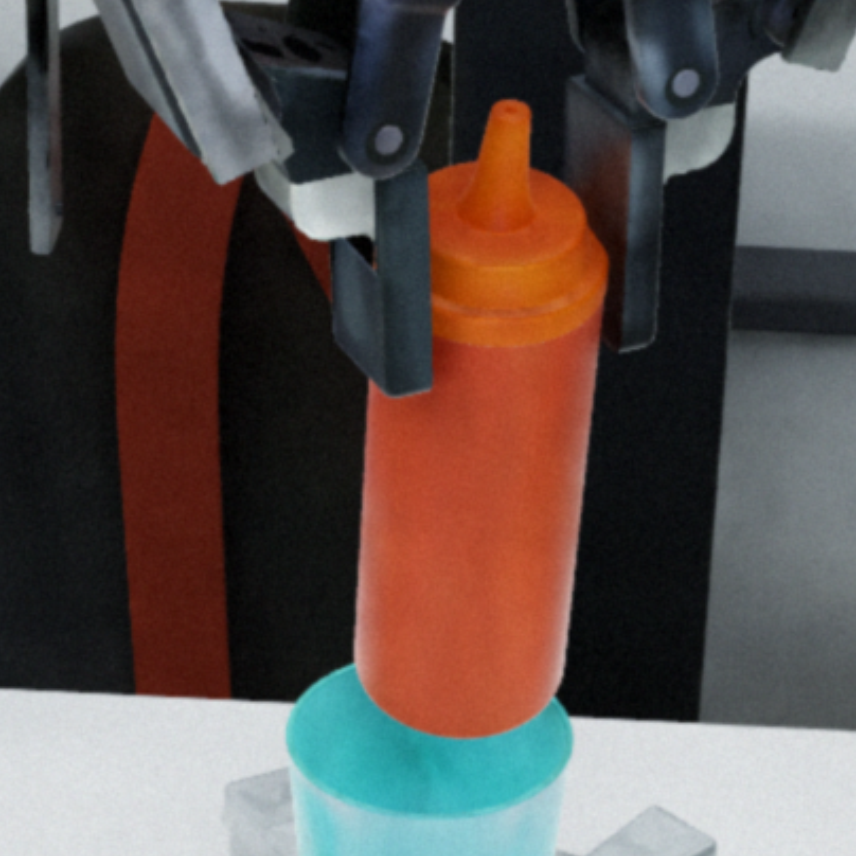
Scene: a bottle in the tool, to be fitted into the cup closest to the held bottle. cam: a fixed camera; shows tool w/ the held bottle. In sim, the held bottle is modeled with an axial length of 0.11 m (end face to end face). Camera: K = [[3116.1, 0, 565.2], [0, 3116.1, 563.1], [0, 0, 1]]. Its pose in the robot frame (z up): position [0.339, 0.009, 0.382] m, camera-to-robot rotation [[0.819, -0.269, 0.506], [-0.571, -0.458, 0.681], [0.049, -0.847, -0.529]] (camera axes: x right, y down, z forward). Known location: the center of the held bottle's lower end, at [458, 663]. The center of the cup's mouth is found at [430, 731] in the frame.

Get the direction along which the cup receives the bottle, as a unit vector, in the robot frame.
[0.00, 0.00, -1.00]

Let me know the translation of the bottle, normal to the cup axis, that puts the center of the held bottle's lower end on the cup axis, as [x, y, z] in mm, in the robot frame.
[-5.2, 0.2, 0.0]

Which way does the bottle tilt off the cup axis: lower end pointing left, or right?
Left

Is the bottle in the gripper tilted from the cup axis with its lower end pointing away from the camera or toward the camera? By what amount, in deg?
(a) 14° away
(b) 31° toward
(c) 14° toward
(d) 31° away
a

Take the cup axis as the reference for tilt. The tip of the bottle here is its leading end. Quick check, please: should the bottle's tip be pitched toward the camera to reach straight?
Yes

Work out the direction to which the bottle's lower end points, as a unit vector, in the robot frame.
[0.11, 0.22, -0.97]

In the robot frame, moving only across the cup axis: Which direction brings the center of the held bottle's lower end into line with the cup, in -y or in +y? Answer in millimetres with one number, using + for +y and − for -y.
0

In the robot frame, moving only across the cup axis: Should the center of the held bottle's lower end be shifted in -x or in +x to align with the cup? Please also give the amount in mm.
-x, 5 mm

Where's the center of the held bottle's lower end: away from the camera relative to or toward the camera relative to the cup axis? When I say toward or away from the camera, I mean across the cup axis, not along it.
Away

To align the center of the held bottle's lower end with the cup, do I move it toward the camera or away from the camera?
Toward
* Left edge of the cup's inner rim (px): [292, 727]
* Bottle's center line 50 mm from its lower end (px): [477, 448]
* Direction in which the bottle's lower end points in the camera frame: [-0.08, 0.69, 0.72]
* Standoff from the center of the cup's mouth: 12 mm
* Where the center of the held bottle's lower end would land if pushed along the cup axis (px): [456, 723]
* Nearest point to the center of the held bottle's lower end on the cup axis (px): [432, 671]
